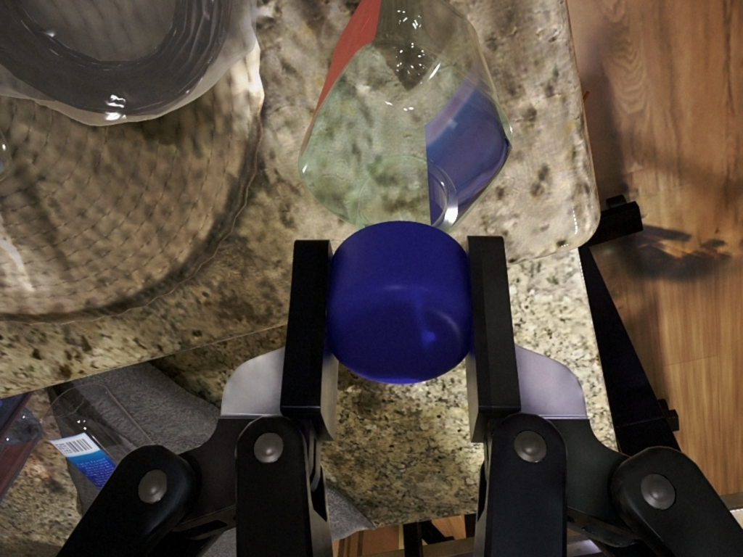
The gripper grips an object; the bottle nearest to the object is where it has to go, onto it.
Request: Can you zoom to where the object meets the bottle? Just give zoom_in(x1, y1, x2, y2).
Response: zoom_in(220, 0, 580, 360)
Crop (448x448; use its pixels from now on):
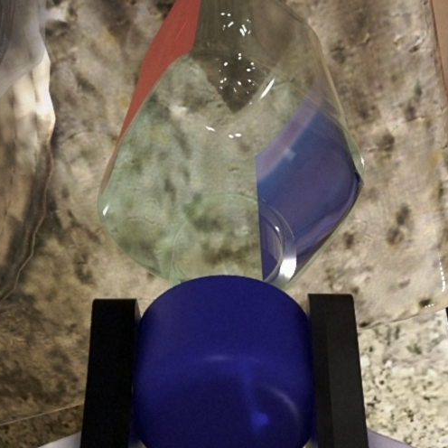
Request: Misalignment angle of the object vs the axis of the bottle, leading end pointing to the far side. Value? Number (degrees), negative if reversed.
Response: -6
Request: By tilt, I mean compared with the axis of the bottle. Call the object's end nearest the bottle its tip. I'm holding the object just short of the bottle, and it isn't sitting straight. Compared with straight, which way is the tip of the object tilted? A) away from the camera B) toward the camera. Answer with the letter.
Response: B
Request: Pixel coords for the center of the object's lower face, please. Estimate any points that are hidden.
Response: (224, 344)
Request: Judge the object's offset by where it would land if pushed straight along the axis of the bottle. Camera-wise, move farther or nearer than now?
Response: Farther
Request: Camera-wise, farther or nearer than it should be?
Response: Nearer
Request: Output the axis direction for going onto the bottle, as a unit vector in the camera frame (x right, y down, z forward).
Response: [0.05, -0.60, 0.80]
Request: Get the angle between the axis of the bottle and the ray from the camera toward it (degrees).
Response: 32
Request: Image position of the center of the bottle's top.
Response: (226, 289)
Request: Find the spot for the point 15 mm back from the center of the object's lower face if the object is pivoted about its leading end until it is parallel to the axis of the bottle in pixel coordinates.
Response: (223, 399)
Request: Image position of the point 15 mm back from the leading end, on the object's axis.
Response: (223, 406)
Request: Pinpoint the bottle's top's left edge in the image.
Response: (167, 289)
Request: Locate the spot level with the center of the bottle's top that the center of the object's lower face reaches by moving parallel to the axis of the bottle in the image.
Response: (225, 260)
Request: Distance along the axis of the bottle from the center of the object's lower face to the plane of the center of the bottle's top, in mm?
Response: 29 mm
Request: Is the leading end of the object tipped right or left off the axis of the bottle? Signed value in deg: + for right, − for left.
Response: 0
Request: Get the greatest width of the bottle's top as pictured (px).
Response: 118
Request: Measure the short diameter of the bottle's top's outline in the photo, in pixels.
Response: 100
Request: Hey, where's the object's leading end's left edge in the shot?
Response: (136, 342)
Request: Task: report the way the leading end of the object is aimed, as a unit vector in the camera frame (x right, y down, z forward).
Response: [0.04, -0.68, 0.73]
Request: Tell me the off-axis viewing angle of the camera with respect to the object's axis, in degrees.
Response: 43
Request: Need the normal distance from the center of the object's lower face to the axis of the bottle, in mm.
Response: 7
